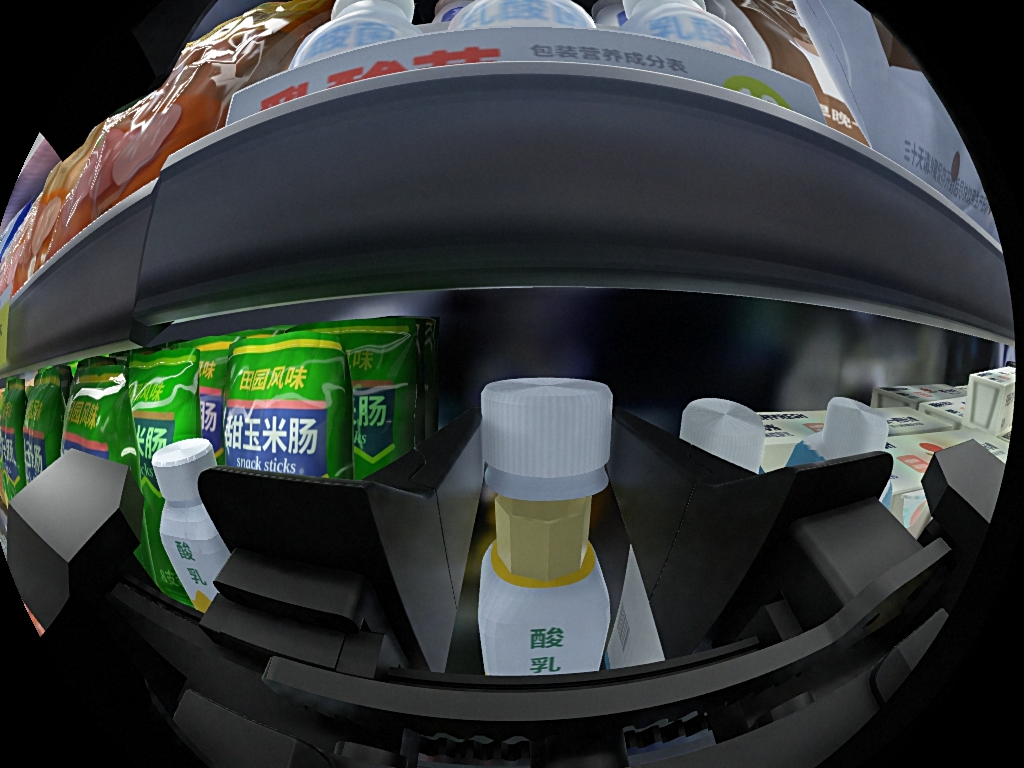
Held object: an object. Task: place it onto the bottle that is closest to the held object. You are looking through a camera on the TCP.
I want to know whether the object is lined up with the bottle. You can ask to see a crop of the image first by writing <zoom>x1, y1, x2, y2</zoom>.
<zoom>460, 350, 730, 620</zoom>
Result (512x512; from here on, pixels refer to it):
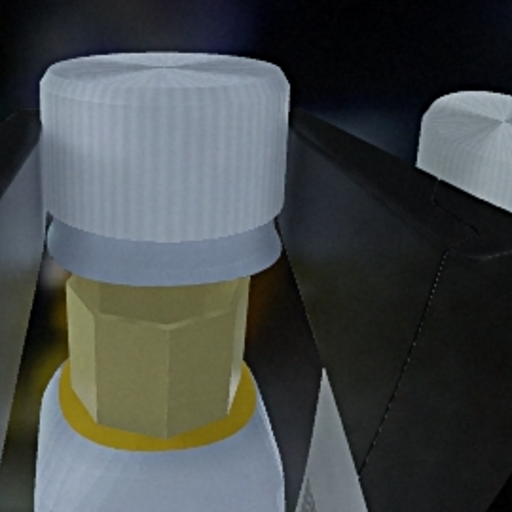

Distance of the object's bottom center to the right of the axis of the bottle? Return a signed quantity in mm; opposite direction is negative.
0.5

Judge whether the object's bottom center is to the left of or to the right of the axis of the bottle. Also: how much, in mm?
0.5 mm right

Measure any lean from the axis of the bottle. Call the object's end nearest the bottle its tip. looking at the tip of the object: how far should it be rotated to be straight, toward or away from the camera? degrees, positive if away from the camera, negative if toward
+4°

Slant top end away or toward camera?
toward

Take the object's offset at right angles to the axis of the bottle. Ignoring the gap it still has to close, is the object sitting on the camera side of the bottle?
Yes

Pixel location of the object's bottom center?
[162, 235]

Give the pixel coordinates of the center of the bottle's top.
[158, 279]

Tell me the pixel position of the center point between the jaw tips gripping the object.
[148, 140]

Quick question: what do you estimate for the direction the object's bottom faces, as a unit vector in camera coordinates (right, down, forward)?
[0.01, 0.99, 0.14]

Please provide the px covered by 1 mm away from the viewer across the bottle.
2.9

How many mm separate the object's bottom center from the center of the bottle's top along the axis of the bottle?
11.1 mm

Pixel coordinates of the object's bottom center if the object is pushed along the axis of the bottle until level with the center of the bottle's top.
[161, 295]

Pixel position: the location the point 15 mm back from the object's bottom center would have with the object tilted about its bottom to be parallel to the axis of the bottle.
[163, 144]
